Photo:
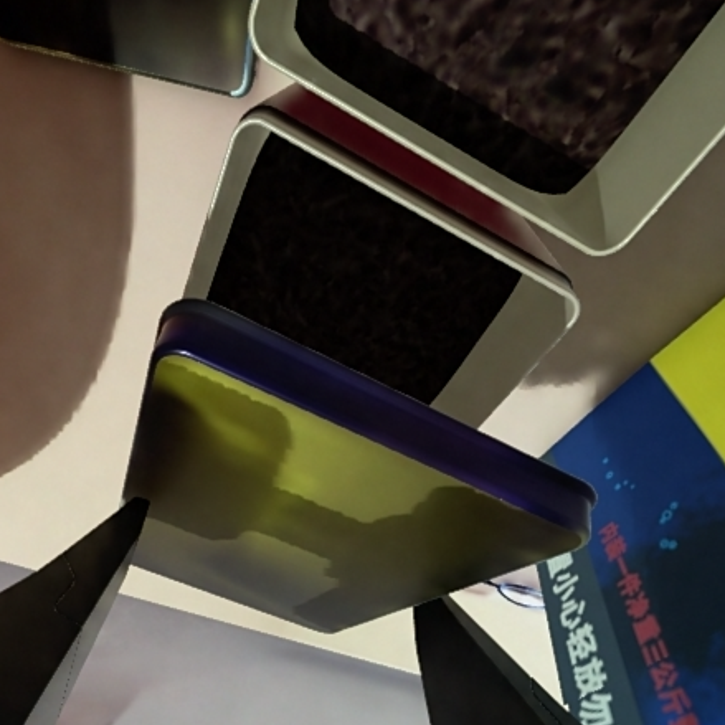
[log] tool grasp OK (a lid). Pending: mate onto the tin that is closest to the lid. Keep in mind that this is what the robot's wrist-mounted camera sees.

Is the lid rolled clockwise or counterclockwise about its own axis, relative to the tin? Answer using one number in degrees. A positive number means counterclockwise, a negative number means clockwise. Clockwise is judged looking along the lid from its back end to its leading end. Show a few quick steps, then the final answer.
Across its leading end, its midline runs from [131, 454] to [427, 573]
Matched to the tin, that would run from [131, 455] to [428, 573]
So it's rolled about 1° clockwise
Answer: -1
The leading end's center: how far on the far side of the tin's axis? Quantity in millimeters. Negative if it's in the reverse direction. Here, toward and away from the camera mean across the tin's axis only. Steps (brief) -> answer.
Leading end at [289, 517], tin at [306, 417]
Gap along the axis ≈ 24.1 mm
Pushed straight on, it lands at [298, 466]
Its miss has a component of 48.7 px away from the camera
Scale that way ≈ 2.6 px/mm
Offset = 48.7 / 2.6 = 18.7 mm
Answer: 18.7
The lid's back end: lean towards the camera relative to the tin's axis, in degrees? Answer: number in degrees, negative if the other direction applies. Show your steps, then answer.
If it were straight, the lid would be seen about 45° from end-on
It's seen about 63° from end-on
Its back end leans 63 - 45 = 18° away from the camera, so its leading end points towards the camera
Answer: -18
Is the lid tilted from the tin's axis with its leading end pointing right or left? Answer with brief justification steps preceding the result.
Leading end at [289, 517]
10 mm back along its center line: [280, 548]
If it were straight, that would be at [284, 543]
The difference has a component of 2.5 px left
At about 3.61 px/mm, that's 2.5 / 3.61 = 0.7 mm
Its back end leans asin(0.7 / 10) = 4° that way, so its leading end points right
Answer: right
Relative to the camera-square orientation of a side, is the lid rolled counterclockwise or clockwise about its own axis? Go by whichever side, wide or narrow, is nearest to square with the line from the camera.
clockwise
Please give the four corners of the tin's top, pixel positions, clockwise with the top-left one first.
[238, 101], [595, 303], [341, 580], [121, 491]
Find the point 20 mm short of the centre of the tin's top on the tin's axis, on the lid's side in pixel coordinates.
[298, 459]
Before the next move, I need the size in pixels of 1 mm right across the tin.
3.4
